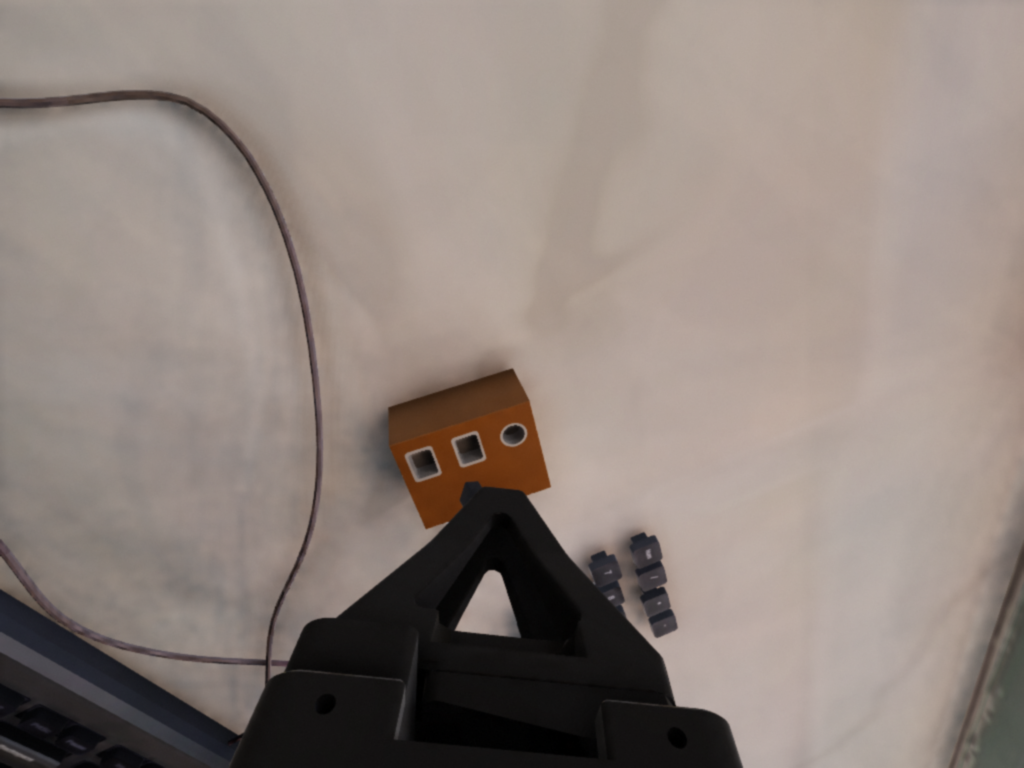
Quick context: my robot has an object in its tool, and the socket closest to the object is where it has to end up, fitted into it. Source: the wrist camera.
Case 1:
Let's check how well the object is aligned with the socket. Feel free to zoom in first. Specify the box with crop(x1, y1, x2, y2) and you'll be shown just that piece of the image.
crop(410, 410, 520, 520)
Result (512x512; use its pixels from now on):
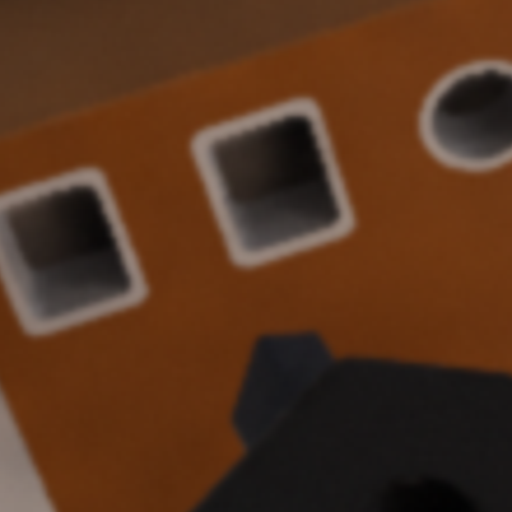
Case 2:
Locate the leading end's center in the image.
(275, 379)
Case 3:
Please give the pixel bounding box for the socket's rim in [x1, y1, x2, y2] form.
[203, 111, 342, 255]
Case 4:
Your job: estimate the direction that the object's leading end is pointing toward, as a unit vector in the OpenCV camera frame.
[-0.45, -0.48, 0.76]
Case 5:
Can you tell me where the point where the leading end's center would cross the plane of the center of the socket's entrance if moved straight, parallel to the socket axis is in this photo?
(239, 223)
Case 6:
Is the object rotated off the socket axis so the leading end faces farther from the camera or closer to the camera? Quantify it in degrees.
Closer, 6°
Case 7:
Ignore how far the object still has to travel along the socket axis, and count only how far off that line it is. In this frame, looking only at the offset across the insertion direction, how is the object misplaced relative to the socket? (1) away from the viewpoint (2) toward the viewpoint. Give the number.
1
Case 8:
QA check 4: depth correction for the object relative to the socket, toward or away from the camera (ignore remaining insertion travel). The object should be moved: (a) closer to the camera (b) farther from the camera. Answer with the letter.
a
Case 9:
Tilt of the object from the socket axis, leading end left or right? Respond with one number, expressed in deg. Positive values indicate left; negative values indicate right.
13
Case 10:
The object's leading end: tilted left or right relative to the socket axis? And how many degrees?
Left, 13°
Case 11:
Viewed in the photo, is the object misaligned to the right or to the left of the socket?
Left
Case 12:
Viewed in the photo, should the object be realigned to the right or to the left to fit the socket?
Right
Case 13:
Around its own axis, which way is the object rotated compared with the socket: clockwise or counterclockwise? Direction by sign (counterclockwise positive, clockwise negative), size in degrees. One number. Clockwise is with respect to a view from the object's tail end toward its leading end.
-31
